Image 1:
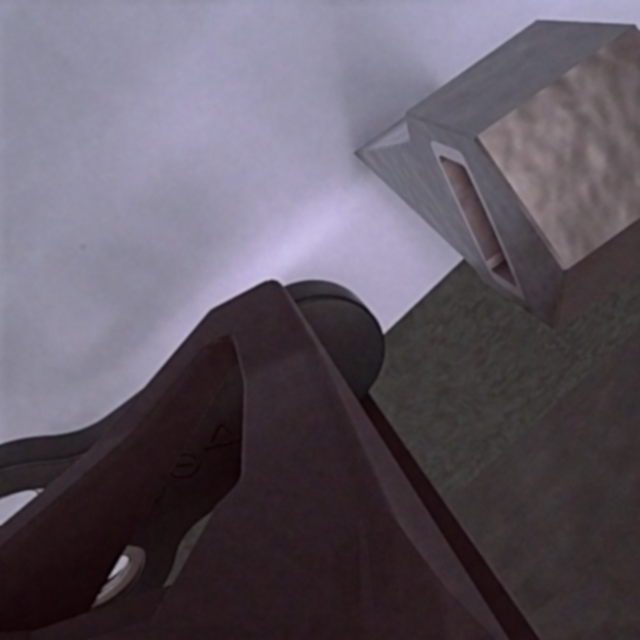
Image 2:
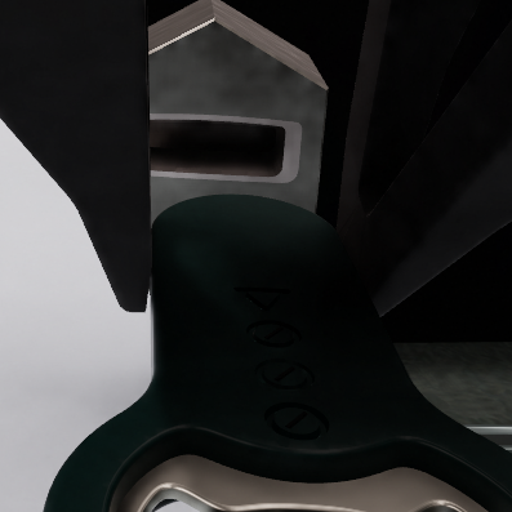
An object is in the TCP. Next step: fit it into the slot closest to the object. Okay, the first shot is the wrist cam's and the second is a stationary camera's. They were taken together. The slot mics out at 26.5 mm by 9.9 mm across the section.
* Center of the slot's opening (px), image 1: (479, 223)
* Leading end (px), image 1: (369, 309)
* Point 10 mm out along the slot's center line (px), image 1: (432, 256)
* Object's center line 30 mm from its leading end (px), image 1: (235, 407)
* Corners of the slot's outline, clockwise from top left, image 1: (436, 153), (466, 166), (520, 289), (489, 270)
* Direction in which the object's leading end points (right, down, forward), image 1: [0.81, -0.59, -0.03]
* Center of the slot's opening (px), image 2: (206, 147)
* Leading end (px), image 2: (235, 219)
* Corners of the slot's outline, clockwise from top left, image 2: (131, 116), (286, 124), (281, 178), (129, 169)
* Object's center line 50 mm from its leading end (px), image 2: (277, 413)
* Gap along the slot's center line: 24 mm
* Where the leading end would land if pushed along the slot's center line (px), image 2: (228, 169)
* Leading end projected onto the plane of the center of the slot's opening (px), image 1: (475, 234)
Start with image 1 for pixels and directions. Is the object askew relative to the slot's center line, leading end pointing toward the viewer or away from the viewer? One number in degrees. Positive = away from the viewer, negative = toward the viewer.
-2.9
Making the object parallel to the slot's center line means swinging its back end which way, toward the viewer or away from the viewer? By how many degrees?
Toward, 2.9°
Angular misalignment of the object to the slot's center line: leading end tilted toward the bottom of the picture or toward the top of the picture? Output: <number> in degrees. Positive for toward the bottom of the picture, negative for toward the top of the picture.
-0.8
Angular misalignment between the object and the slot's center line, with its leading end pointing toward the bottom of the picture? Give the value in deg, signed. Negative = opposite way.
-0.8
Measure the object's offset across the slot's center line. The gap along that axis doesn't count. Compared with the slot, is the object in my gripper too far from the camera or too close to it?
It's too far from the camera.
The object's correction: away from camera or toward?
Toward the camera.
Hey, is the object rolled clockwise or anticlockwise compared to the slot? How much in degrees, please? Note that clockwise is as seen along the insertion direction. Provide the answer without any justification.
Anticlockwise, 0.5°
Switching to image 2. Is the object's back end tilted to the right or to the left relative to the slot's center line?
Right
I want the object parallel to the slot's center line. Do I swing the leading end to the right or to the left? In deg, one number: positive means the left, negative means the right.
-1.9
